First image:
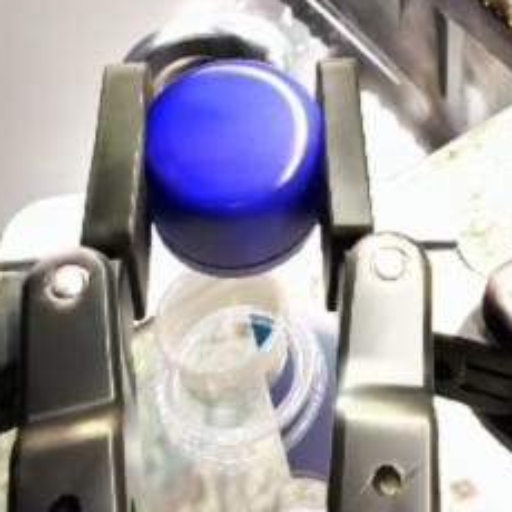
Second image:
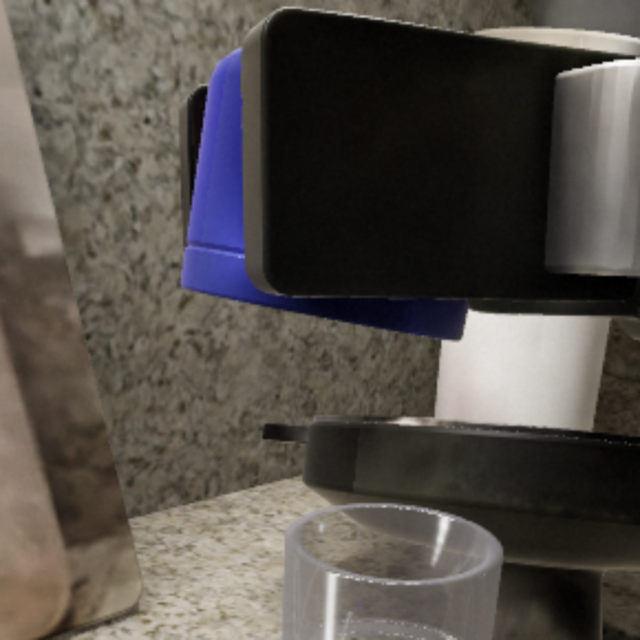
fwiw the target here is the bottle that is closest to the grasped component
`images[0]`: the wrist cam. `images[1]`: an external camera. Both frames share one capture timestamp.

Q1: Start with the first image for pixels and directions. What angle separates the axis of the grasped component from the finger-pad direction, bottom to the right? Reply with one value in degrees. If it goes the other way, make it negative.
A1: +2

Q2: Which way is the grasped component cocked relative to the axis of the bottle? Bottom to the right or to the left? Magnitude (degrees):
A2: Left, 3°

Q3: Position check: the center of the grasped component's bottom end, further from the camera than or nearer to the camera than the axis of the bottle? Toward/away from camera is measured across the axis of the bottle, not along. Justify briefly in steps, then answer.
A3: The first image: bottom at (239, 197), bottle at (220, 313)
The second image: bottom at (323, 315), bottle at (394, 541)
Let g be the gap along the axis, d the offset away from the first image's camera, and s the offset to the right in the first image
s ≈ 8.6 mm
In the first image it looks 17.6 mm out along the axis: 0.54 g + 0.84 d - 0.04 s = 17.6
In the second image it looks 23.9 mm out along the axis: 0.93 g - 0.22 d + 0.3 s = 23.9
Solving: g = 24.3 mm, d = 5.8 mm
Answer: Further

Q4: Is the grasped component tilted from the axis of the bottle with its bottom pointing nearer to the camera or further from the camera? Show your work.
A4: If it were straight, the grasped component would be seen about 38° from end-on
It's seen about 29° from end-on
Its top leans 38 - 29 = 9° nearer to the camera, so its bottom points further from the camera
Answer: Further
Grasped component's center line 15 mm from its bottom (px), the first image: (234, 153)
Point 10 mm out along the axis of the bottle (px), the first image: (211, 284)
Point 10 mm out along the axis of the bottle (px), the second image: (401, 458)
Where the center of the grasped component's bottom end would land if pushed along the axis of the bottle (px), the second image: (313, 523)
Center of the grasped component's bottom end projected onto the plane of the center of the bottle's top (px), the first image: (257, 273)
